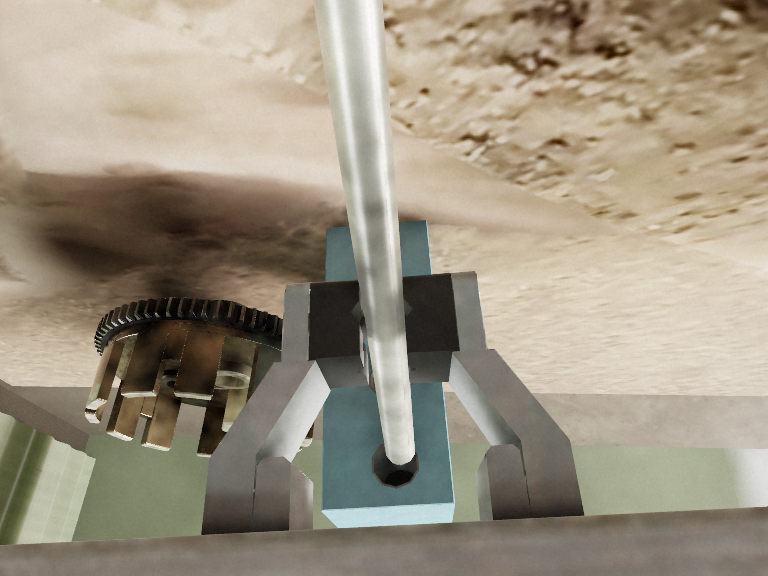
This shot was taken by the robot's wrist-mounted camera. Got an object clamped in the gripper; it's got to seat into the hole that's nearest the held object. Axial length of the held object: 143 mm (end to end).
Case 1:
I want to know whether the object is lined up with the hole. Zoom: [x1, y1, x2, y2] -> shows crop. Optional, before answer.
[330, 370, 470, 510]
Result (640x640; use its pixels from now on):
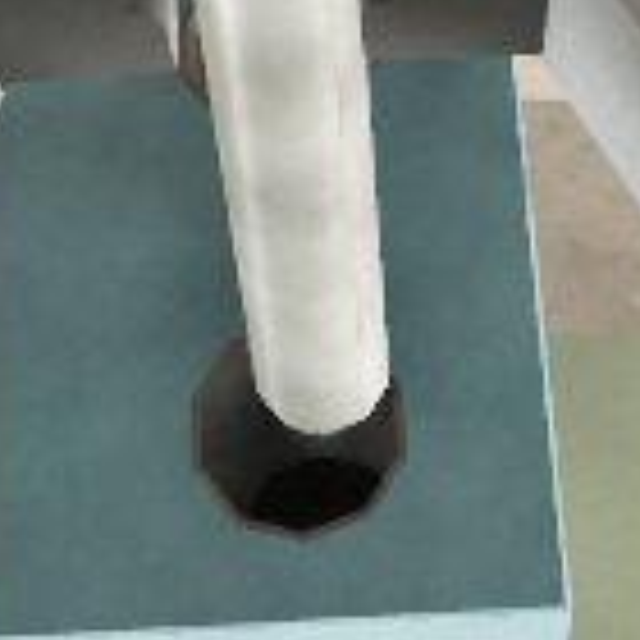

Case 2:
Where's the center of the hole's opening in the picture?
x=297, y=428

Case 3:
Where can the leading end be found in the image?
x=321, y=367

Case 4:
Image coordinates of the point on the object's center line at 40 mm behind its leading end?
x=284, y=40

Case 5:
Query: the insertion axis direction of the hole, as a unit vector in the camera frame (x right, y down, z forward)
[0.08, 0.51, 0.85]

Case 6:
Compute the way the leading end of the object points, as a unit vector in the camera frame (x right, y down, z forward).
[0.07, 0.66, 0.75]

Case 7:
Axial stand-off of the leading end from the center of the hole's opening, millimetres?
Unclear when looking along the axis: about 3 to 23 mm. A side view would settle it.

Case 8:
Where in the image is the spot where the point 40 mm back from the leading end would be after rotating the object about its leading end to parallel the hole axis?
x=281, y=163

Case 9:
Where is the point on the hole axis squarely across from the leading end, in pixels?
x=282, y=368

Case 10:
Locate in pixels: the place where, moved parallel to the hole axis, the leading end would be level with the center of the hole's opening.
x=333, y=427

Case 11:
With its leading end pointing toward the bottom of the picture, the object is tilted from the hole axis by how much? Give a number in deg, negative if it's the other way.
10

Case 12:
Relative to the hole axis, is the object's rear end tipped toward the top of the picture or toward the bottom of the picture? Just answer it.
up

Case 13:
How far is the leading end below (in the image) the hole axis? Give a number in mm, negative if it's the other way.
0.0

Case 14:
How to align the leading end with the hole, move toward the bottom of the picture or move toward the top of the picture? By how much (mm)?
0.0 mm
